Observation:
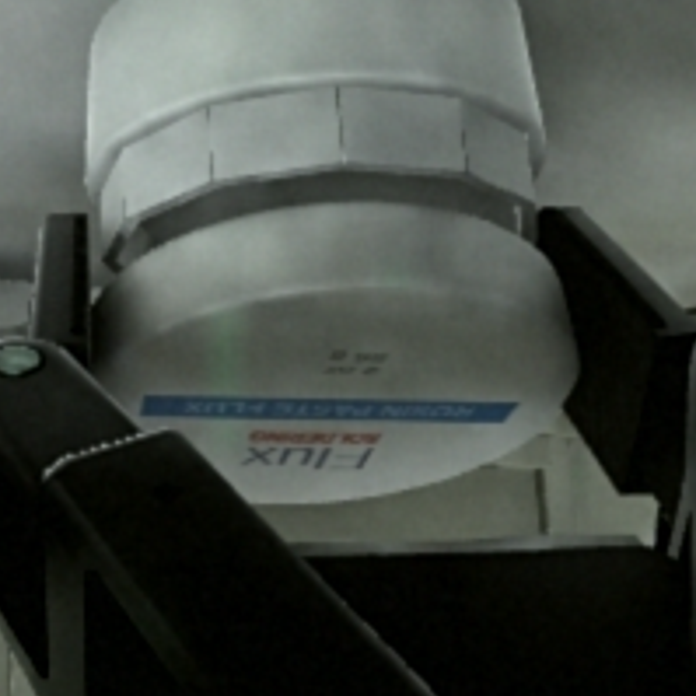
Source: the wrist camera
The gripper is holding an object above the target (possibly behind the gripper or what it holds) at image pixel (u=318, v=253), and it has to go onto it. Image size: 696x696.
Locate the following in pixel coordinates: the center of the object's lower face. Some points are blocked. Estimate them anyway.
[316, 331]
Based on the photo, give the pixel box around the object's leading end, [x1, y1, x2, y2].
[79, 195, 559, 429]
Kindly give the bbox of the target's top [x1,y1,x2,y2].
[106, 164, 538, 316]
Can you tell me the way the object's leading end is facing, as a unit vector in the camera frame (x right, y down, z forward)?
[-0.04, -0.83, 0.55]
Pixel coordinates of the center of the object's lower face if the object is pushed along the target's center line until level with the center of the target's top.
[311, 269]
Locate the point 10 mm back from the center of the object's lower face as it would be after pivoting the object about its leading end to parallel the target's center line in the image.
[322, 404]
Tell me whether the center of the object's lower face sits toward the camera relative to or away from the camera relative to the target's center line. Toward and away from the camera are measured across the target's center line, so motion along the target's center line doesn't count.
away
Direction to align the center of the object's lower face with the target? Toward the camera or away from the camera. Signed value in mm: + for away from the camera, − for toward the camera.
-6.3
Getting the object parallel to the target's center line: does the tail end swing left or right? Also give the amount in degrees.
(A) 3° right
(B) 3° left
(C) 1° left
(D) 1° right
B
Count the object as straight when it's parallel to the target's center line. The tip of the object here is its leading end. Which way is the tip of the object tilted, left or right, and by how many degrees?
Left, 3 degrees
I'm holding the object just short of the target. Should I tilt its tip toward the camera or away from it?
Toward the camera.
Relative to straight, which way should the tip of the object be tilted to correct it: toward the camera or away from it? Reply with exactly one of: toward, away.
toward
